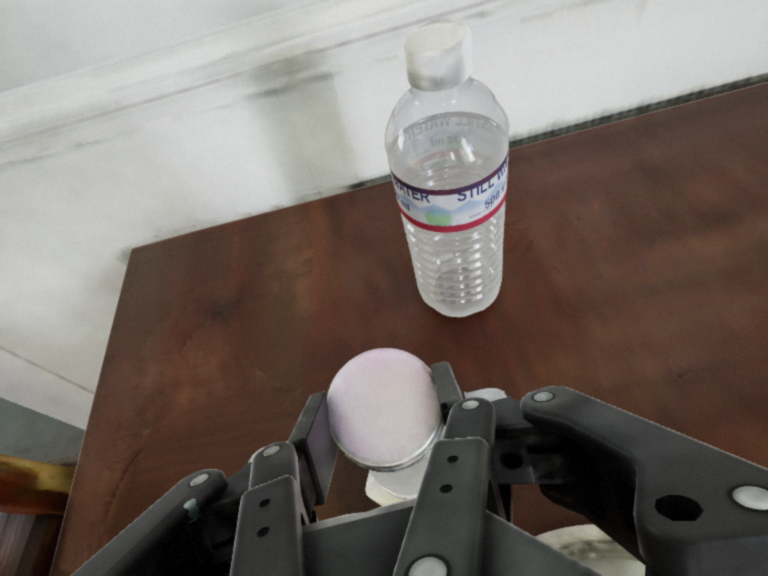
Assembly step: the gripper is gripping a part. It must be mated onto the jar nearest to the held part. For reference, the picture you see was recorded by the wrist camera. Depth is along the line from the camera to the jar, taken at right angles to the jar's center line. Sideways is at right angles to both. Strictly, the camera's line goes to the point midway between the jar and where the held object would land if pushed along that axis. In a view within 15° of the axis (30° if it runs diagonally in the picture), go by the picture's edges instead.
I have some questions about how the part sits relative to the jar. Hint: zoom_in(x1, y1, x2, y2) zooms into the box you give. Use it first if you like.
zoom_in(280, 310, 510, 540)
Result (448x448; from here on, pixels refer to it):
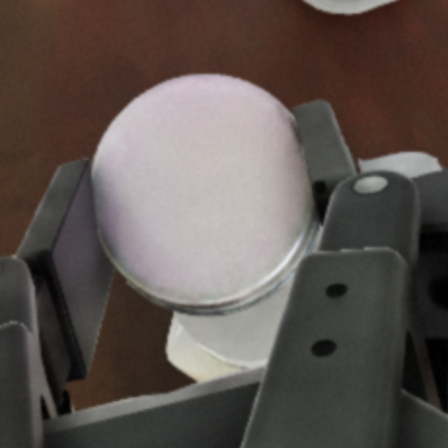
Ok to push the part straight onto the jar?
No. Swing the part's tail end 7 degrees to the far side, pivoting on its bottom. Shift the part 7.7 mm to the near side. Then push it straight on.
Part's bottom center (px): (208, 194)
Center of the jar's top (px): (250, 263)
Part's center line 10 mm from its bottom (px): (199, 182)
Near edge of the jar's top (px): (298, 347)
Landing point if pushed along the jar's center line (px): (231, 233)
